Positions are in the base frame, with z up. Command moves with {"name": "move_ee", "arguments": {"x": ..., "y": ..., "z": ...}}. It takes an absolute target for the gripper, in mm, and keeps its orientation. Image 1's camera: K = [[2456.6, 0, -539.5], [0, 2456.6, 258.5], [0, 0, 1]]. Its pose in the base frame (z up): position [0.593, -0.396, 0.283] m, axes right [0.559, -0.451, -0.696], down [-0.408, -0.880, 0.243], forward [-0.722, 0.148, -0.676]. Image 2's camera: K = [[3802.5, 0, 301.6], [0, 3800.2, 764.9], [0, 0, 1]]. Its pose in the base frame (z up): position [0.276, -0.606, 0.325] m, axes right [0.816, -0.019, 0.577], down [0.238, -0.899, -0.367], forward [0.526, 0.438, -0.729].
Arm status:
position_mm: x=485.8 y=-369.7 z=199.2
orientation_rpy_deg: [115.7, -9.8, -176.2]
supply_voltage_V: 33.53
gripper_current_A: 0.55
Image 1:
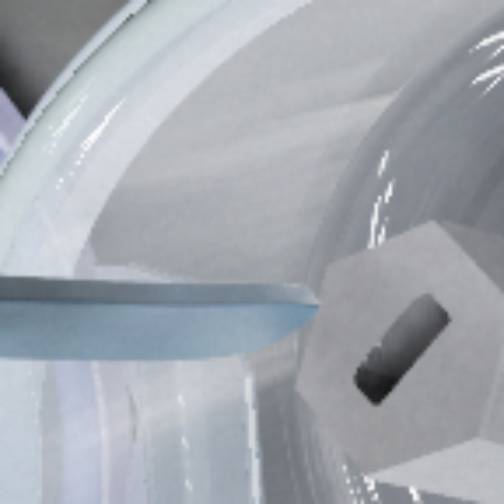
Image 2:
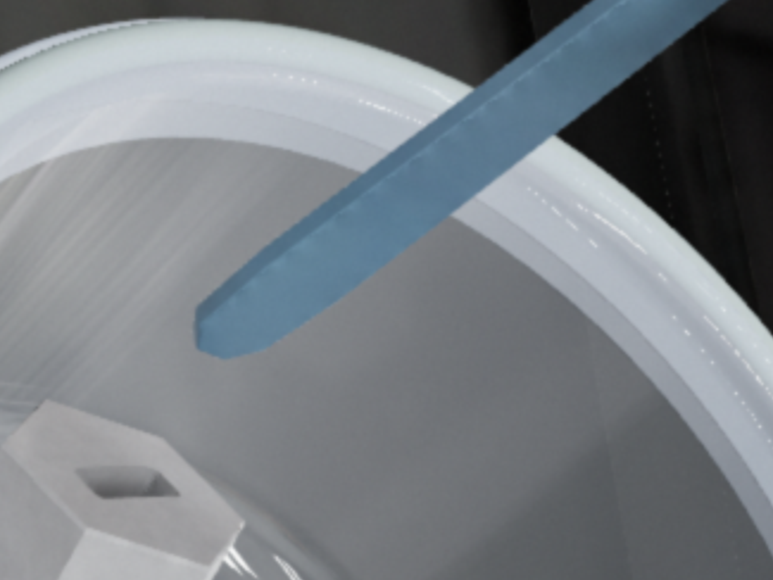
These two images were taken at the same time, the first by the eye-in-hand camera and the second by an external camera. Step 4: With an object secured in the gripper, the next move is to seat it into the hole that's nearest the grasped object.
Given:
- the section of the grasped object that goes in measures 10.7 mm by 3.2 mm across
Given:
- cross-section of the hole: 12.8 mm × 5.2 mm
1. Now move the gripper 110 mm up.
{"name": "move_ee", "arguments": {"x": 485.8, "y": -369.7, "z": 309.2}}
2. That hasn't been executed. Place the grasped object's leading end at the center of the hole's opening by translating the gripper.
{"name": "move_ee", "arguments": {"x": 486.2, "y": -377.7, "z": 183.9}}
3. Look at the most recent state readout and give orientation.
[115.7, -9.8, -176.2]
